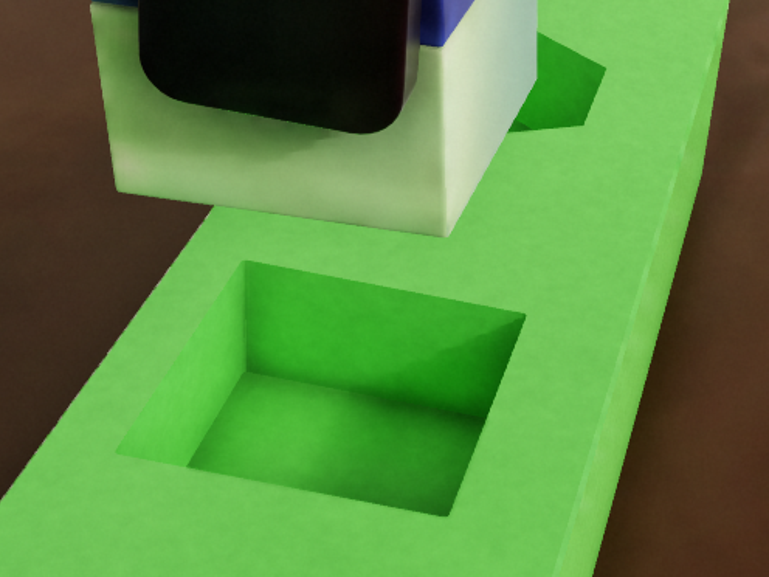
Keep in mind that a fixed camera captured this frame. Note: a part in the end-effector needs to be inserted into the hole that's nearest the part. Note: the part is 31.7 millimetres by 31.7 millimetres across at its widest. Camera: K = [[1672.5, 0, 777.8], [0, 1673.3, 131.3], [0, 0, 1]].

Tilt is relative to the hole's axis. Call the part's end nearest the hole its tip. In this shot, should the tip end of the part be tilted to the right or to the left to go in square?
It should be tilted to the left.

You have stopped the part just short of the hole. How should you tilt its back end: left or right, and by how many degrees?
Right, 4°

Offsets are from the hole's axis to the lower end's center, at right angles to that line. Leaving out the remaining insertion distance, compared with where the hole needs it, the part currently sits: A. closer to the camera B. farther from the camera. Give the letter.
A

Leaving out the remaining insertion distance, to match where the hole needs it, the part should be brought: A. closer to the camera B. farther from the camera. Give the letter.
B

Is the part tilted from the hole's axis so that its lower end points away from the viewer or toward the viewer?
toward

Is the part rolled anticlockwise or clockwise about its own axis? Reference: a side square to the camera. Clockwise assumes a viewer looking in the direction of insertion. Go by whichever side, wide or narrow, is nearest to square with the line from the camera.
clockwise

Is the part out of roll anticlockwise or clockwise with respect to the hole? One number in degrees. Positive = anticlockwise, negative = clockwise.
-2

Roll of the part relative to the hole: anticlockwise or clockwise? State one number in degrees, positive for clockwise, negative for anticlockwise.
2

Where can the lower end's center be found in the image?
(341, 132)

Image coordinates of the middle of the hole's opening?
(336, 378)

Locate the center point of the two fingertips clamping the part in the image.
(348, 14)

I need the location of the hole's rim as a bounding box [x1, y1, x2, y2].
[113, 259, 527, 518]

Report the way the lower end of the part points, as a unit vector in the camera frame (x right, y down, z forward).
[-0.08, 0.86, 0.50]

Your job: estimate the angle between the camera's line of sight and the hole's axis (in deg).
49 deg

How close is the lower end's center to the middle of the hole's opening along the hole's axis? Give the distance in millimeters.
33 mm

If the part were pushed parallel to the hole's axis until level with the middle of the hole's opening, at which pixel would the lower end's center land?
(335, 382)
